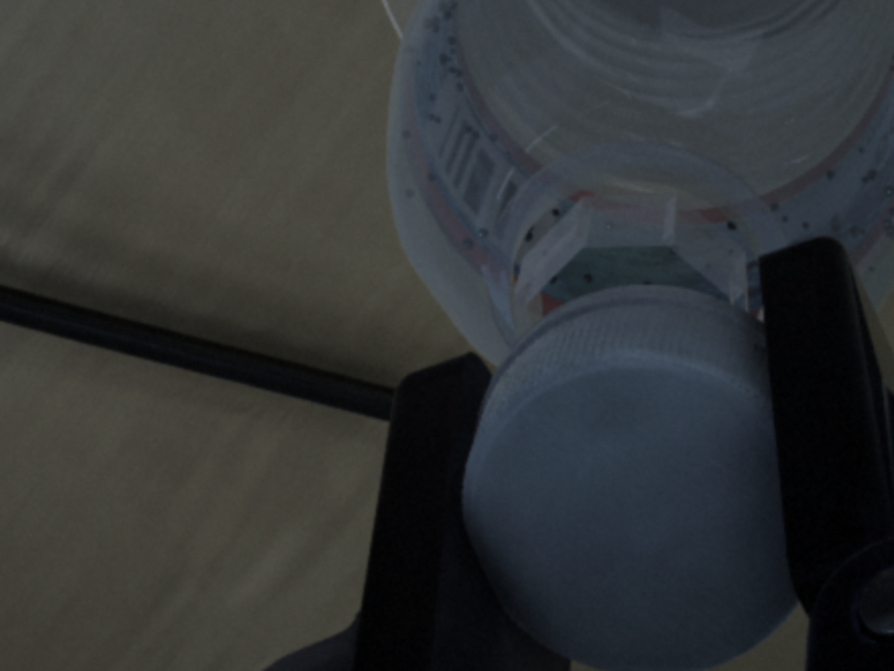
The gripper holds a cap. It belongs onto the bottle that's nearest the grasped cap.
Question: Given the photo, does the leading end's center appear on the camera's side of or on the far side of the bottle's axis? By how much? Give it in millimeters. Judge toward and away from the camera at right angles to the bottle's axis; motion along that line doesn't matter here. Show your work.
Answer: Leading end at (654, 449), bottle at (630, 337)
Gap along the axis ≈ 25.7 mm
Pushed straight on, it lands at (669, 299)
Its miss has a component of 41.7 px towards the camera
Scale that way ≈ 9.4 px/mm
Offset = 41.7 / 9.4 = 4.4 mm
Answer: 4.4 mm to the camera's side
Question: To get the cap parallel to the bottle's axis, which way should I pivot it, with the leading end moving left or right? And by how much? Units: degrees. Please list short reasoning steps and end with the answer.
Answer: Leading end at (654, 449)
10 mm back along its center line: (642, 509)
If it were straight, that would be at (647, 522)
The difference has a component of 6.8 px left
At about 13.27 px/mm, that's 6.8 / 13.27 = 0.5 mm
Its back end leans asin(0.5 / 10) = 3° that way, so its leading end points right
Answer: 3 degrees left
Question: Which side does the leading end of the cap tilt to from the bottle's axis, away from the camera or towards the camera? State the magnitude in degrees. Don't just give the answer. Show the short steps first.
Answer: If it were straight, the cap would be seen about 33° from end-on
It's seen about 27° from end-on
Its back end leans 33 - 27 = 6° towards the camera, so its leading end points away from the camera
Answer: 6 degrees away
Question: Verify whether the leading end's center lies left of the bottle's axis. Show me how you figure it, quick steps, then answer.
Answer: Leading end at (654, 449), bottle at (630, 337)
Gap along the axis ≈ 25.7 mm
Pushed straight on, it lands at (669, 299)
Its miss has a component of 34.0 px right
Scale that way ≈ 10.66 px/mm
Offset = 34.0 / 10.66 = 3.2 mm
Answer: no
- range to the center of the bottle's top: 17.5 cm
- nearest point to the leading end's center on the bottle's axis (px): (610, 491)
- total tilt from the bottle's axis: 7 degrees
